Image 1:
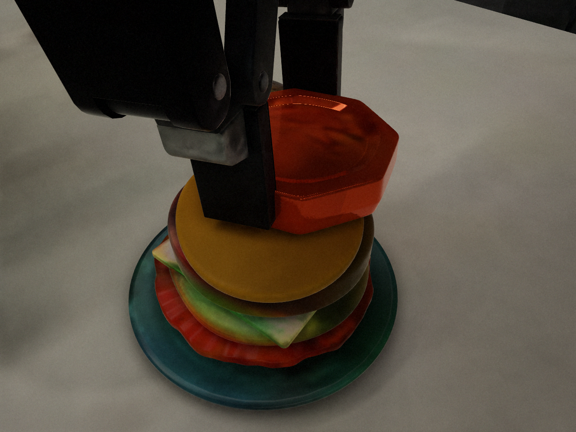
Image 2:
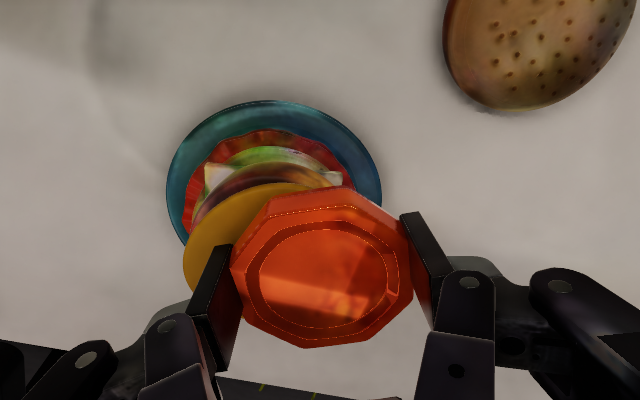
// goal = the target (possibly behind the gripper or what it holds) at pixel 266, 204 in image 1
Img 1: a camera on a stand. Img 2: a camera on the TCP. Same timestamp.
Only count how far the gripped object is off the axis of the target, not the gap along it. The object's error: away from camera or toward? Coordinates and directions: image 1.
Away from the camera.
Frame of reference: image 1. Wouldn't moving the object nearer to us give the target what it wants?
Yes
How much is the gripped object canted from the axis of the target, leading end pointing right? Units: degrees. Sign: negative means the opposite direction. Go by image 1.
0.4
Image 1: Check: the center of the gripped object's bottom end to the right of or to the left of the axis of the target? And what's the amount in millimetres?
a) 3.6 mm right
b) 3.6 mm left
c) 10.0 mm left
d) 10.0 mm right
d
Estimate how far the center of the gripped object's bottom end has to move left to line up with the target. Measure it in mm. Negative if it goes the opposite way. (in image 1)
10.0
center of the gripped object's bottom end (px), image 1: (297, 170)
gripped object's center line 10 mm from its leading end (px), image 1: (297, 145)
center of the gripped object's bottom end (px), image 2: (322, 258)
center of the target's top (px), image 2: (268, 260)
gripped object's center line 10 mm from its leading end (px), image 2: (323, 276)
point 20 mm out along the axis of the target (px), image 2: (262, 298)
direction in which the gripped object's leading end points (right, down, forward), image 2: [-0.03, -0.48, 0.88]
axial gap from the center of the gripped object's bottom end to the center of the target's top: 0.6 mm
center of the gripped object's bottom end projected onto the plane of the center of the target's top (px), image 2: (322, 258)
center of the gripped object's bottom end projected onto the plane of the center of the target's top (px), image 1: (297, 171)
